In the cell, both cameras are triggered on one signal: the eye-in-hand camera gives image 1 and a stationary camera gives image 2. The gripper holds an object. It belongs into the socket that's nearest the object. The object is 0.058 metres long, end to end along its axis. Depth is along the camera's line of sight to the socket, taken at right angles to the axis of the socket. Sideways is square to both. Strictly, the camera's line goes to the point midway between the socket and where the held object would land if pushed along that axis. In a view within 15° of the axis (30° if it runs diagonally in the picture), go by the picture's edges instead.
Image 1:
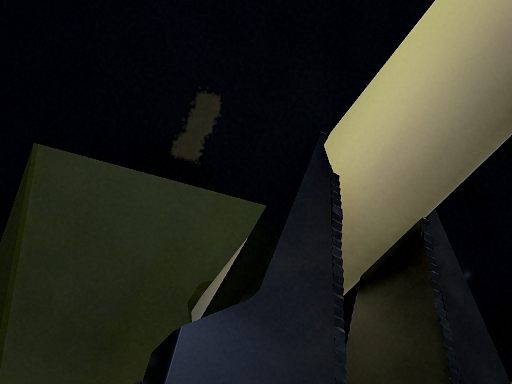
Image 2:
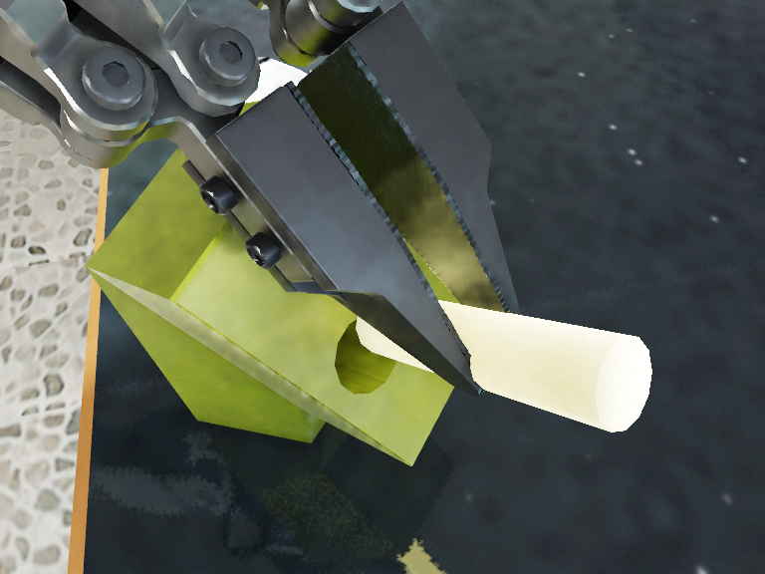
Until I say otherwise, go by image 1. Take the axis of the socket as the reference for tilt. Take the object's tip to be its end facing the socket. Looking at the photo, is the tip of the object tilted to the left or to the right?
To the left.

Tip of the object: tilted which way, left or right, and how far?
4° to the left

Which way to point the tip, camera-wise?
Toward the camera.

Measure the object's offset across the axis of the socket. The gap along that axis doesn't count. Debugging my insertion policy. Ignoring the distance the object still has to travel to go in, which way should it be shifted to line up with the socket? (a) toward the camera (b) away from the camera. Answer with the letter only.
b
